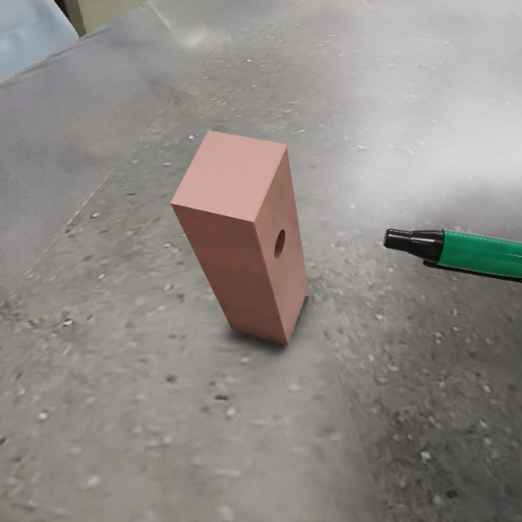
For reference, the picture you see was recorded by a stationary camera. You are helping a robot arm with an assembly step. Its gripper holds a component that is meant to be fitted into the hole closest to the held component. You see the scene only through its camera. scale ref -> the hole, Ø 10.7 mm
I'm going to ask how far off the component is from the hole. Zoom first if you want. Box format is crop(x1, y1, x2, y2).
crop(222, 100, 522, 400)
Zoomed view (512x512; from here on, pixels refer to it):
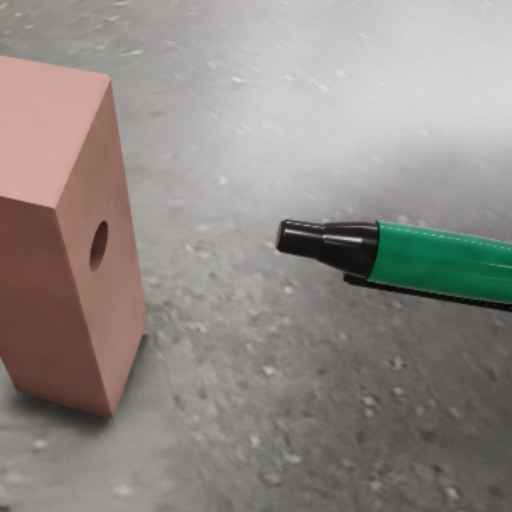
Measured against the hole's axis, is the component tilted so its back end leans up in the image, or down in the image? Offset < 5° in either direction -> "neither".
neither
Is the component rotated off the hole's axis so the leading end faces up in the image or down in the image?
down
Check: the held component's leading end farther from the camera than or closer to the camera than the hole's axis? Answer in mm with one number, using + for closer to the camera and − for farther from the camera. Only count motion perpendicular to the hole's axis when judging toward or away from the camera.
-3.1
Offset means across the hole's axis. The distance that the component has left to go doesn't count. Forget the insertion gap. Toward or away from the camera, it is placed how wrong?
Too far away from the camera
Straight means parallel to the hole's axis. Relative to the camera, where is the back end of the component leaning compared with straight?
Away from the camera
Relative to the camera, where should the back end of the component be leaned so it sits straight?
Toward the camera
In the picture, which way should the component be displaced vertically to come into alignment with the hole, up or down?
Down
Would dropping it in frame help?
Yes
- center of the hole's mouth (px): [98, 246]
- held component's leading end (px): [277, 234]
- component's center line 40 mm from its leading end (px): [491, 270]
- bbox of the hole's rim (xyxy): [89, 220, 107, 272]
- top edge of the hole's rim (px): [104, 220]
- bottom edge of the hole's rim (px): [92, 272]
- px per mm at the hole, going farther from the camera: 1.3
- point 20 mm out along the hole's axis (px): [195, 269]
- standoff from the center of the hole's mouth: 33.4 mm
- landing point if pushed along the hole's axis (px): [114, 198]
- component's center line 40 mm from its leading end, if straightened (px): [499, 283]
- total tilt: 12.2°
